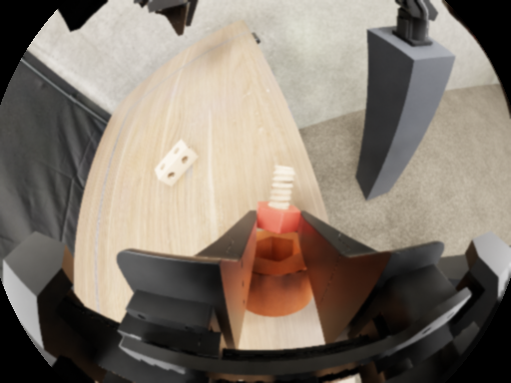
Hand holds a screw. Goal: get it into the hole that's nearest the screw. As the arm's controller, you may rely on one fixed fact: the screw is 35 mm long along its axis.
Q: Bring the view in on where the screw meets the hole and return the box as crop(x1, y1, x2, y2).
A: crop(190, 120, 360, 290)
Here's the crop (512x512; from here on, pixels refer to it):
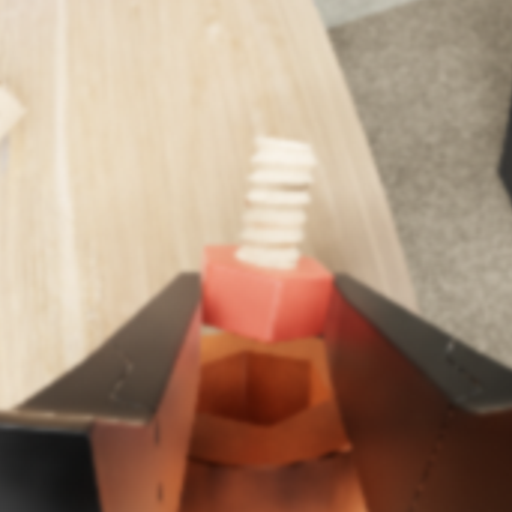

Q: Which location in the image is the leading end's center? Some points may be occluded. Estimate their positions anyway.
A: (256, 318)

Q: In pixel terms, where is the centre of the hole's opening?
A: (254, 384)

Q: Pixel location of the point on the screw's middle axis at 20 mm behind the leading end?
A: (273, 219)

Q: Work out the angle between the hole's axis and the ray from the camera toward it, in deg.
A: 61

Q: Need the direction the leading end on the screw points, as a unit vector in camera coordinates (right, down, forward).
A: [-0.14, 0.98, 0.16]

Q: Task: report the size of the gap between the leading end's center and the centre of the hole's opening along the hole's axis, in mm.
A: 15

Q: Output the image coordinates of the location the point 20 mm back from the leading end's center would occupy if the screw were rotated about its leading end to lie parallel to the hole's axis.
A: (256, 219)

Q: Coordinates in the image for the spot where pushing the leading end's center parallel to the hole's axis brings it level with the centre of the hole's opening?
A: (255, 383)

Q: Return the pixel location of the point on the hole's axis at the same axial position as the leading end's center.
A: (255, 319)

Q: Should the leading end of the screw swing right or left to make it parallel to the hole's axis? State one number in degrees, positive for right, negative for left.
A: 10

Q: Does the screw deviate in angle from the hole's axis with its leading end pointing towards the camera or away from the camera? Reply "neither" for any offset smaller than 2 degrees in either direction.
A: Towards

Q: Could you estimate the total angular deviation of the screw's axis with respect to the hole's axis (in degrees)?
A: 10
